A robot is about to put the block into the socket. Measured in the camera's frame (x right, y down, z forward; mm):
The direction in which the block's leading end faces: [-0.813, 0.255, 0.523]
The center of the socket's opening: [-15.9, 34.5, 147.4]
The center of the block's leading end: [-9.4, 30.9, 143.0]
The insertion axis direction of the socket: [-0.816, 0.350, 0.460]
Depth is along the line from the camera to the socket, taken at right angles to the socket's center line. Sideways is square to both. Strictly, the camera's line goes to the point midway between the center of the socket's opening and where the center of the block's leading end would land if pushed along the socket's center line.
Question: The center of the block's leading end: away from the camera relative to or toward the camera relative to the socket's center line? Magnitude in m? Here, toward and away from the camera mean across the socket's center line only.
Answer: Toward, 0.0006 m
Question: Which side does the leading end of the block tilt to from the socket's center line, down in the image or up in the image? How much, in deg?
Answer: Up, 6°
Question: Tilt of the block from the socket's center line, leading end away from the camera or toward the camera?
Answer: Away
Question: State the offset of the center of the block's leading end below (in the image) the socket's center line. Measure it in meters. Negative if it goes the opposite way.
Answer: -0.0006
